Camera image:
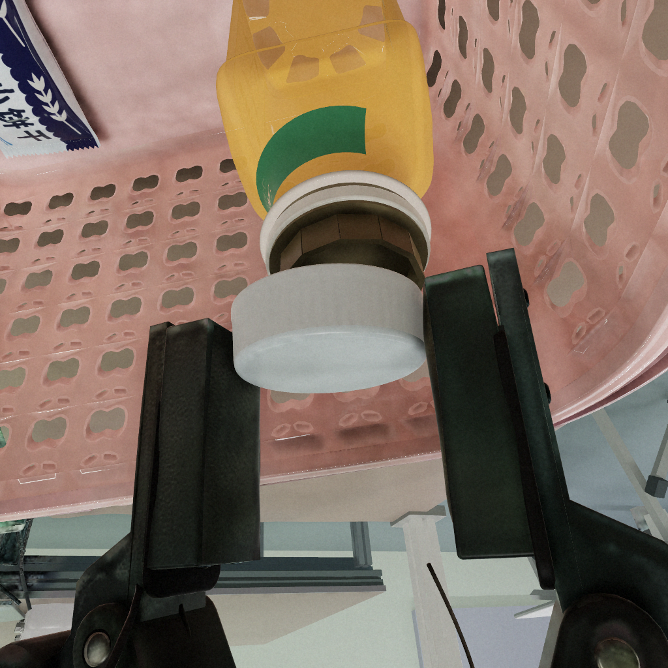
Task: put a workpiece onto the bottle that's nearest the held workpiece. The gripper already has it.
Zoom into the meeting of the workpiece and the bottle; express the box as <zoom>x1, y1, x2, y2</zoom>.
<zoom>60, 100, 430, 470</zoom>
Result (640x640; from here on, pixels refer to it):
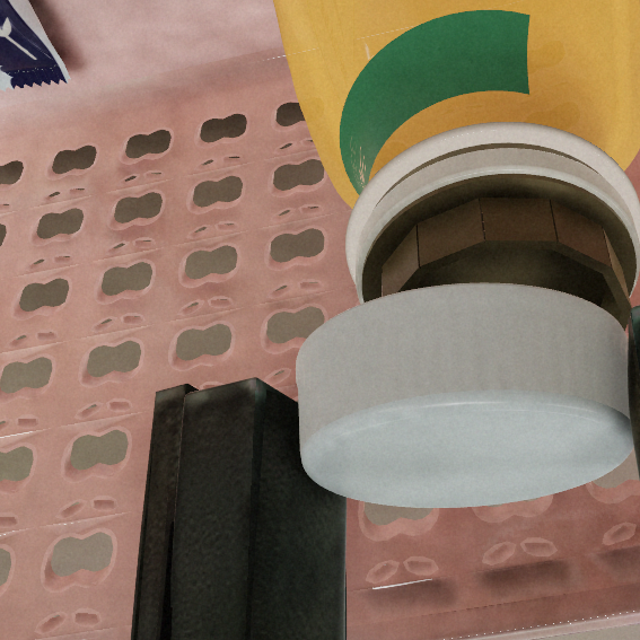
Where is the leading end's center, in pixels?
[462, 363]
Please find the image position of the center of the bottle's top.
[505, 331]
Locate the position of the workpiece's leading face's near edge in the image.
[447, 282]
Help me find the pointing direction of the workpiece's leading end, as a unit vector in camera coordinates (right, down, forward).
[-0.07, -0.93, 0.37]
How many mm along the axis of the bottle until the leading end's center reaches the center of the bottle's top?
10 mm
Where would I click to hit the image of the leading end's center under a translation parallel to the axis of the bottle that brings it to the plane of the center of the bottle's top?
[457, 301]
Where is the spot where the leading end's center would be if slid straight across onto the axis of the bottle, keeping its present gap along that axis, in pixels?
[513, 392]
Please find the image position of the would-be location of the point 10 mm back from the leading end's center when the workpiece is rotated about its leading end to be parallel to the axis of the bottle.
[469, 432]
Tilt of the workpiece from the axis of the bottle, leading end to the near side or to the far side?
near side
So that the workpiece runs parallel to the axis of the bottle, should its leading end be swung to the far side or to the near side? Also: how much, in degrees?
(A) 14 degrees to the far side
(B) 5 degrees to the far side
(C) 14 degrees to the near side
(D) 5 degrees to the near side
A
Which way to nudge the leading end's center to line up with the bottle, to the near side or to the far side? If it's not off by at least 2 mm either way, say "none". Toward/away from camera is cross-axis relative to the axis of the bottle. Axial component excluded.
far side
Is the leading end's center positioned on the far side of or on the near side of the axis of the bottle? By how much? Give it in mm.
7 mm to the near side
